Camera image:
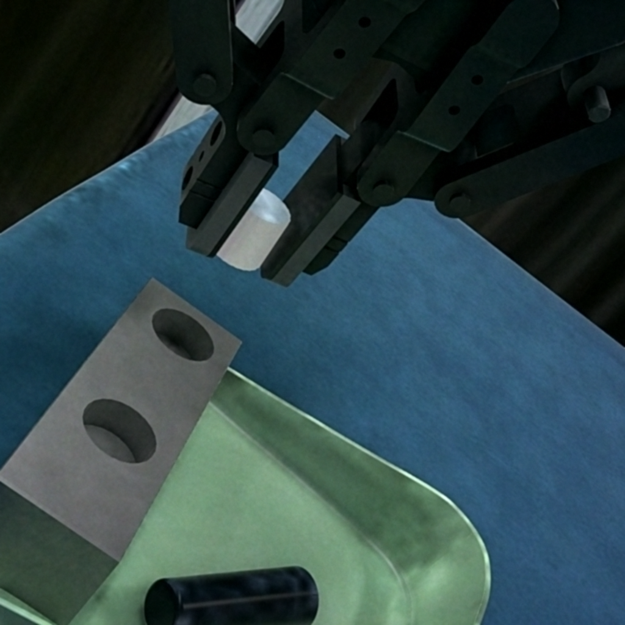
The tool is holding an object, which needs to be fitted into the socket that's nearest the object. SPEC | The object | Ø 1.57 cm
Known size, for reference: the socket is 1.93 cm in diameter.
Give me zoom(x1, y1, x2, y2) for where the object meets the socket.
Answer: zoom(80, 180, 320, 420)
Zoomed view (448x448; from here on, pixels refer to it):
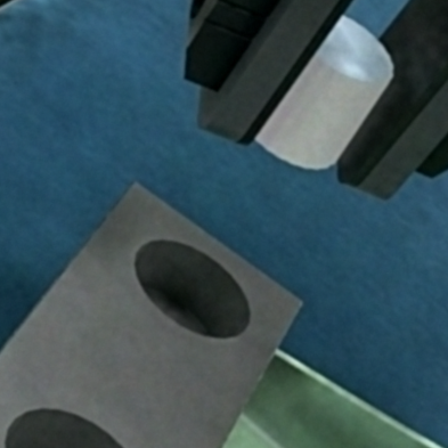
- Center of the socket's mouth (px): (193, 288)
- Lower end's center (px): (288, 131)
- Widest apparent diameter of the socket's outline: 134 px
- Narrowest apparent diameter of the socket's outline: 73 px
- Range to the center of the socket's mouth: 31.6 cm
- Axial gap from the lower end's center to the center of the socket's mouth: 29.1 mm
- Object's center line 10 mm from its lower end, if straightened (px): (326, 79)
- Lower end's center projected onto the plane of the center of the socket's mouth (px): (183, 271)
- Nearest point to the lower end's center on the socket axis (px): (298, 147)
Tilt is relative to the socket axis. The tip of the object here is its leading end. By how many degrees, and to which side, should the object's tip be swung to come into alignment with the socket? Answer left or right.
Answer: 3 degrees, left
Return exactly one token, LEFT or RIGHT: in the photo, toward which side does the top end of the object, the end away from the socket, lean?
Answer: LEFT
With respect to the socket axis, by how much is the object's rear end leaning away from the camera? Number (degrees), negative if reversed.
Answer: -1
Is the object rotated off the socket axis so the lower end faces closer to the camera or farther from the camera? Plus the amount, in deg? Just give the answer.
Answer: 1° farther
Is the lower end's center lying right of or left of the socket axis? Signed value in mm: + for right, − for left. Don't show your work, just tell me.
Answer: -2.6
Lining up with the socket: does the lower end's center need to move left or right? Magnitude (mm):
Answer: 2.6 mm right
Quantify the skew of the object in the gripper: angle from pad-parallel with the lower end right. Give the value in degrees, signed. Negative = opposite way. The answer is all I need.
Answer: -1
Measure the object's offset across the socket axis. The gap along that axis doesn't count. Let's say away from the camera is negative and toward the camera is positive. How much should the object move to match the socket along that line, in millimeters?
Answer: +2.0 mm
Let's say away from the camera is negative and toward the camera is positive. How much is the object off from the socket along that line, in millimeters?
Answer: -2.0 mm
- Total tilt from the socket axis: 3°
